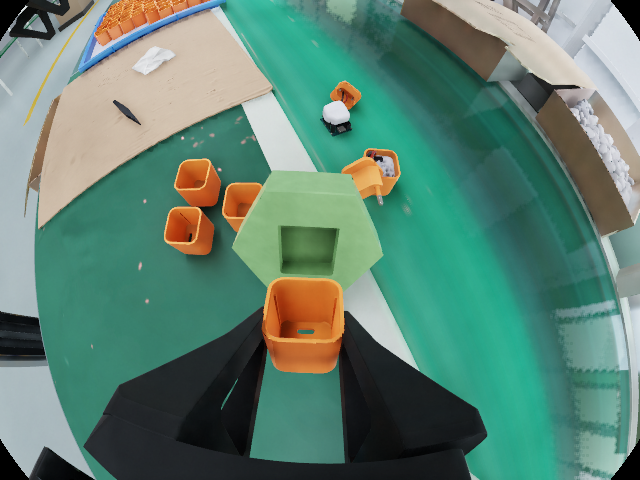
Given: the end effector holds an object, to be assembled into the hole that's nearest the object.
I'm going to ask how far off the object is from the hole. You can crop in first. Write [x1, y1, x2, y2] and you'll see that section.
[190, 170, 430, 410]
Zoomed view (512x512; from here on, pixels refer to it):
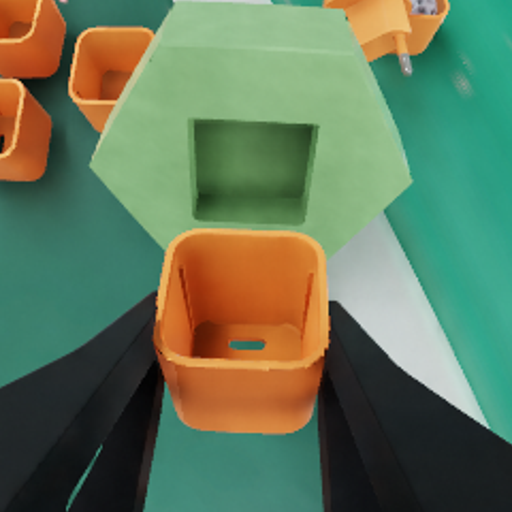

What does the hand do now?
Shift the object 1.8 mm toward the viewer. Then slide it straight in.

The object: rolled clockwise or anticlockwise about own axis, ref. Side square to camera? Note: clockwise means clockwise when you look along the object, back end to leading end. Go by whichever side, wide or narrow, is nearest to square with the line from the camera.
anticlockwise

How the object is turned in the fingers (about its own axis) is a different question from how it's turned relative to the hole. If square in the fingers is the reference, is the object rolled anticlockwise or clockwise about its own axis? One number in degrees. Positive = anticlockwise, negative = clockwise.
2
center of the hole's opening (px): (250,176)
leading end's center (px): (247,278)
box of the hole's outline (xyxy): [187, 117, 319, 225]
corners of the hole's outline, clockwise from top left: (187,117), (319,124), (305,225), (191,220)
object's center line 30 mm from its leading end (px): (240,397)
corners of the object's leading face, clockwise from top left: (184,225), (310,230), (299,321), (197,317)
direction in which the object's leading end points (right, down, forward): [0.01, -0.64, 0.77]
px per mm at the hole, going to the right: 3.7
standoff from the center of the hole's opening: 33.8 mm
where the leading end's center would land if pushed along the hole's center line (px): (252,181)
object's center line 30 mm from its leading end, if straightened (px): (243,395)
